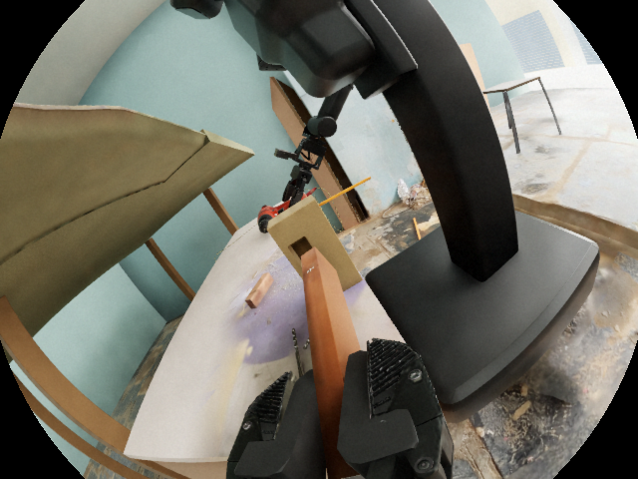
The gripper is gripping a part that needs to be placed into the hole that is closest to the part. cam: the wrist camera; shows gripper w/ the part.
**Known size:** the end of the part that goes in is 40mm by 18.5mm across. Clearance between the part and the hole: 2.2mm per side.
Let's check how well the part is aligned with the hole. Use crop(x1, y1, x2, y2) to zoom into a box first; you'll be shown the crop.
crop(210, 180, 410, 380)
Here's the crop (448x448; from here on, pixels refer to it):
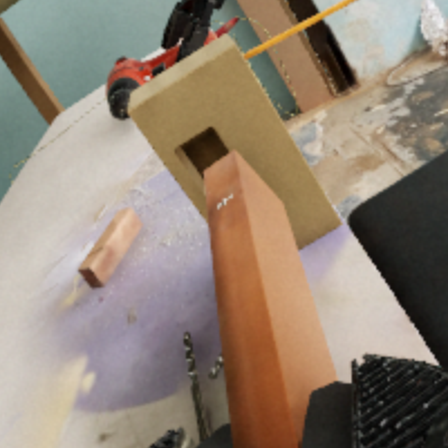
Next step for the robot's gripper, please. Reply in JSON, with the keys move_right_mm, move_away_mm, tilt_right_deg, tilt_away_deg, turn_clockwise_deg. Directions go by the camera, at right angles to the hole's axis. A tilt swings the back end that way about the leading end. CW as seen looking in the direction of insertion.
{"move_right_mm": -11.0, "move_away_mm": -3.0, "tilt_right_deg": 4, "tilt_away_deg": -7, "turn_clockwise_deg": 7}
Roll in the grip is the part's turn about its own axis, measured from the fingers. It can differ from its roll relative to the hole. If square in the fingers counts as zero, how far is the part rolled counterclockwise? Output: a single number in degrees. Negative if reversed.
+8.2
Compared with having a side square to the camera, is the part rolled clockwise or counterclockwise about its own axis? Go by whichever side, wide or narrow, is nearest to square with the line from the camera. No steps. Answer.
counterclockwise
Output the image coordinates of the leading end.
(244, 188)
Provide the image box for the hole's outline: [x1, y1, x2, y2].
[172, 125, 257, 216]
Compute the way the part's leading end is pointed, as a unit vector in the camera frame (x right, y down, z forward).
[-0.11, -0.45, 0.89]
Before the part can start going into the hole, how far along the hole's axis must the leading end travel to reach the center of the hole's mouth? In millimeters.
Can't tell exactly at this size: probably 18 to 45 mm. A closer look would help.
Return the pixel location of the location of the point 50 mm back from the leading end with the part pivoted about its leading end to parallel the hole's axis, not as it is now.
(263, 242)
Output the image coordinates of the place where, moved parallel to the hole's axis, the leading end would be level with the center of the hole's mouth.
(238, 171)
